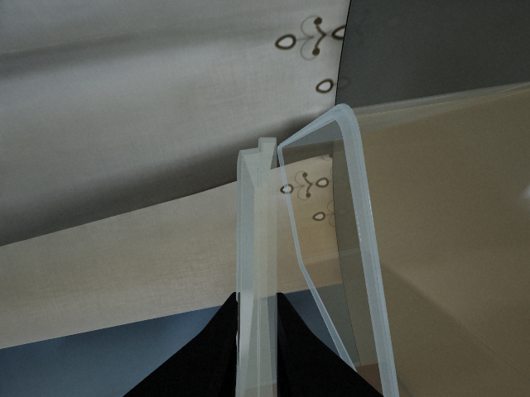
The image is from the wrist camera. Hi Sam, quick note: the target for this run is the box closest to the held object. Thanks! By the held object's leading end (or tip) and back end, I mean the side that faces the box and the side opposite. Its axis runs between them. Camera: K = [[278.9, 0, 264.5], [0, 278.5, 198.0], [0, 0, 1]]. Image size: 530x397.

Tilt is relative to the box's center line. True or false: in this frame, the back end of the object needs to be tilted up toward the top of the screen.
False

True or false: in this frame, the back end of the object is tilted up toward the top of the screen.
True

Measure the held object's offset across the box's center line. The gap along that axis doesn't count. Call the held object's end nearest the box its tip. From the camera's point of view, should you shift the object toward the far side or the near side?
The near side

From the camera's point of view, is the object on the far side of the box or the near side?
The far side

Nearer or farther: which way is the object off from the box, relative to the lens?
Farther

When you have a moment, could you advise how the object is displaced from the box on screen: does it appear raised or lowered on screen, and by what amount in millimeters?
Lowered, 8 mm
